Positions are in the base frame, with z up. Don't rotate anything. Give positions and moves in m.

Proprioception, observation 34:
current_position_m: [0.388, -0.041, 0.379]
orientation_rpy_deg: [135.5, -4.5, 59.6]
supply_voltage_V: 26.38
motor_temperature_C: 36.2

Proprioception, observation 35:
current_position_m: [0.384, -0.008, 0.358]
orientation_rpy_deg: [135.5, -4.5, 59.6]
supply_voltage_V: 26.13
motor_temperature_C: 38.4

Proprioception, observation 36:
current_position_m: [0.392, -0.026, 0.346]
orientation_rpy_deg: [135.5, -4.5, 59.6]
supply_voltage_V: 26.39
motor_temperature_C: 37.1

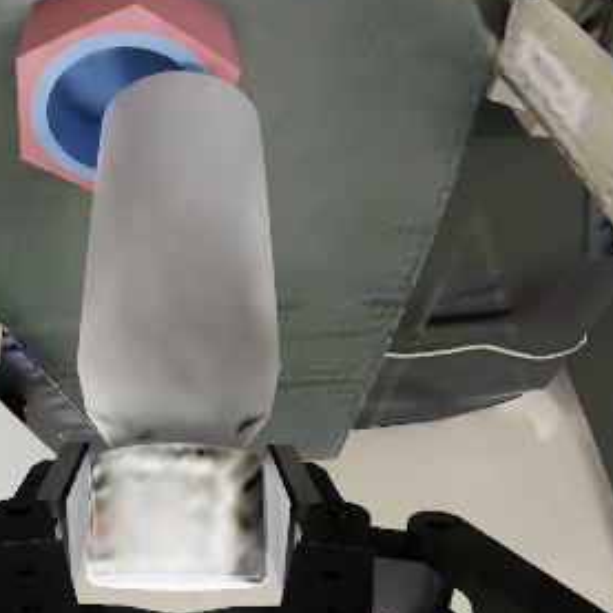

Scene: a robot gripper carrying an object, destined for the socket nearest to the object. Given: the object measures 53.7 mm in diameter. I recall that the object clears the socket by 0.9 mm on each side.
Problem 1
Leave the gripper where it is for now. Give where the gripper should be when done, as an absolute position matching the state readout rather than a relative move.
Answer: [0.392, -0.026, 0.346]
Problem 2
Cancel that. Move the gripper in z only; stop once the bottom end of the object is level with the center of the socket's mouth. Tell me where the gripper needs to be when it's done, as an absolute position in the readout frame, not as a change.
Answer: [0.392, -0.026, 0.338]
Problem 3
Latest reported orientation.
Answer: [135.5, -4.5, 59.6]
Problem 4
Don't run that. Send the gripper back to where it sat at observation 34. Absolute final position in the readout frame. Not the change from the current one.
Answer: [0.388, -0.041, 0.379]
